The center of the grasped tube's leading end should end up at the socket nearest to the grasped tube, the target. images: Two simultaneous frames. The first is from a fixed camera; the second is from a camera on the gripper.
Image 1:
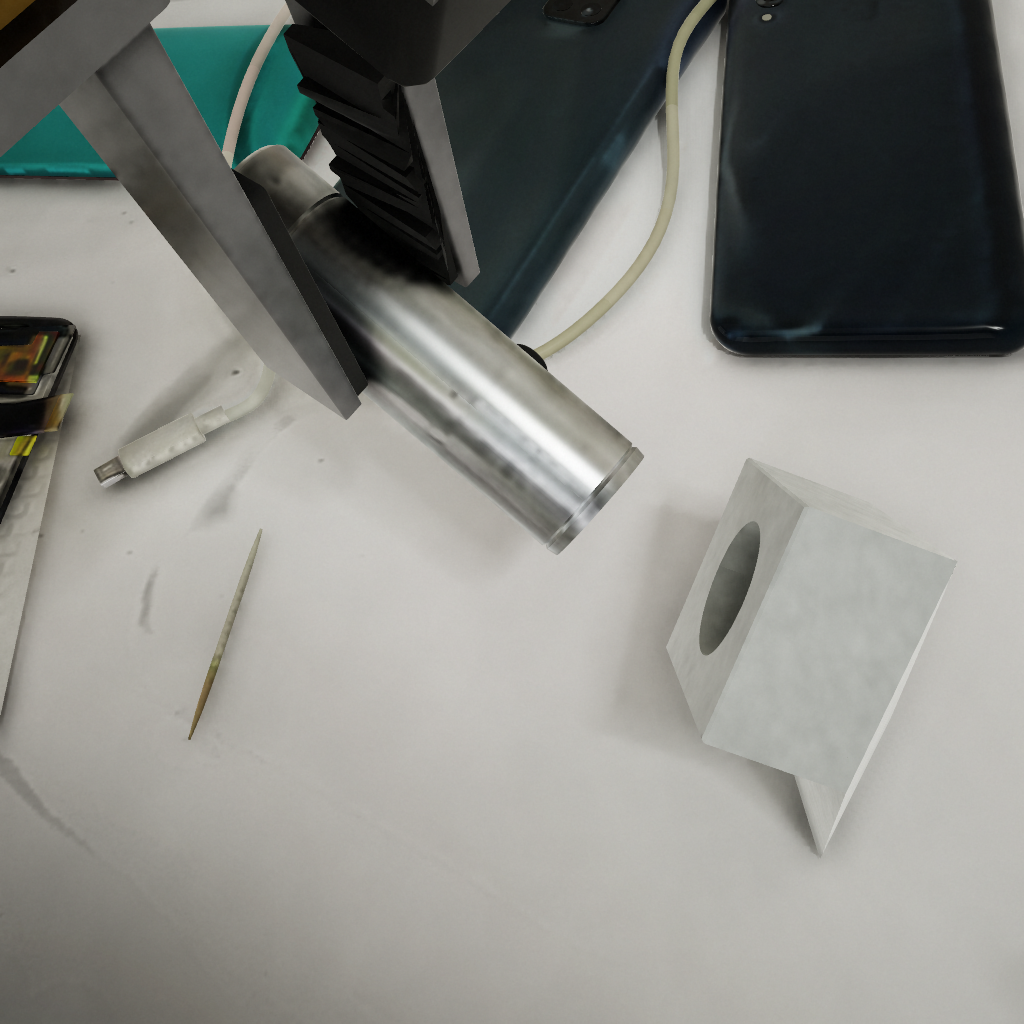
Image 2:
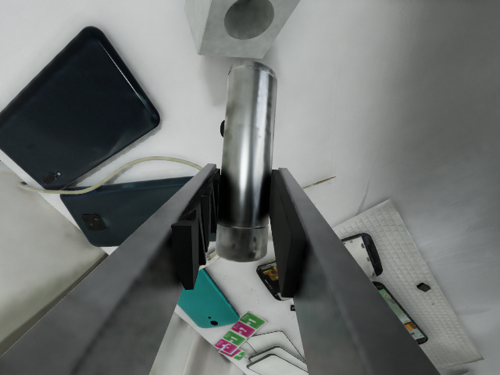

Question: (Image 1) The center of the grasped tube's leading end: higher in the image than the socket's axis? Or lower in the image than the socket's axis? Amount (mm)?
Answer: Higher, 6 mm
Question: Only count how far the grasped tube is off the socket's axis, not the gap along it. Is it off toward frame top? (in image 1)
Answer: Yes
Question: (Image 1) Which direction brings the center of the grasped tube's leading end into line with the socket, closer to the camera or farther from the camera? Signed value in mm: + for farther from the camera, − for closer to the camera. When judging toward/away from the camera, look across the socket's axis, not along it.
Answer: -1
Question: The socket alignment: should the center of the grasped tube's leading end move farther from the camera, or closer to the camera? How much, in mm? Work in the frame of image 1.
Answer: Closer, 1 mm
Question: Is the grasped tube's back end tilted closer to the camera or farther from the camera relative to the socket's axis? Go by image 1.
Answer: Farther
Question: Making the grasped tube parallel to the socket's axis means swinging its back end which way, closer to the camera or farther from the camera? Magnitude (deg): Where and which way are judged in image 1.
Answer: Closer, 5 deg
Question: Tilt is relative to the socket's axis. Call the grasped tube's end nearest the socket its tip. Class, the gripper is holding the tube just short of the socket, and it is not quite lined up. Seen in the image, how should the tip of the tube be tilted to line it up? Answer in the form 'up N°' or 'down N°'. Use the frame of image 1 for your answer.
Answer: up 21°
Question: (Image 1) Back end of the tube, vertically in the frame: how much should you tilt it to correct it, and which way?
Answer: 21°, down
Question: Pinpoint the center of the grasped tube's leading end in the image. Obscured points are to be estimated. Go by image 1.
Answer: (600, 506)
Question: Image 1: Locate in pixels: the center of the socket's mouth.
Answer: (728, 588)
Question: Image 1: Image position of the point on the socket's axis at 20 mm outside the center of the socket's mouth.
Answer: (620, 549)
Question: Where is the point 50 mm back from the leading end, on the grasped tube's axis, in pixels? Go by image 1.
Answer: (381, 314)
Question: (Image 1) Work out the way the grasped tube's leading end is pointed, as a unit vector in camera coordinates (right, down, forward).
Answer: [0.75, 0.66, -0.01]
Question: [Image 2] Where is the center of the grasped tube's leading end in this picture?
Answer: (253, 75)
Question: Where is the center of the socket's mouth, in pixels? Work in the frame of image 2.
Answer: (249, 20)
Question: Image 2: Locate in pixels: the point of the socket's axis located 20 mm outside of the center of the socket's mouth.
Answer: (261, 61)
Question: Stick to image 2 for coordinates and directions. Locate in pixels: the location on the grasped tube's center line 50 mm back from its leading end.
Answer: (244, 184)
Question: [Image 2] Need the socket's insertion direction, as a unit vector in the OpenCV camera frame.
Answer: [-0.29, -0.96, 0.00]
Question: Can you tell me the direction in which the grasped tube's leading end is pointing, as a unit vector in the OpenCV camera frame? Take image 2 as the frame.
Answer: [0.09, -1.00, 0.01]
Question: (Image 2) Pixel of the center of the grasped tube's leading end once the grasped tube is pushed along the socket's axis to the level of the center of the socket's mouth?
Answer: (237, 21)
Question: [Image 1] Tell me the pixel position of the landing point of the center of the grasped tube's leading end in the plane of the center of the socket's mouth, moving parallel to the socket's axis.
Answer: (739, 556)
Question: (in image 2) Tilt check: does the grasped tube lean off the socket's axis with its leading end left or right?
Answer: Right
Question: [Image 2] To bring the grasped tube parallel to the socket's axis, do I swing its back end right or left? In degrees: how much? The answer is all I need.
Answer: Right, 21 deg
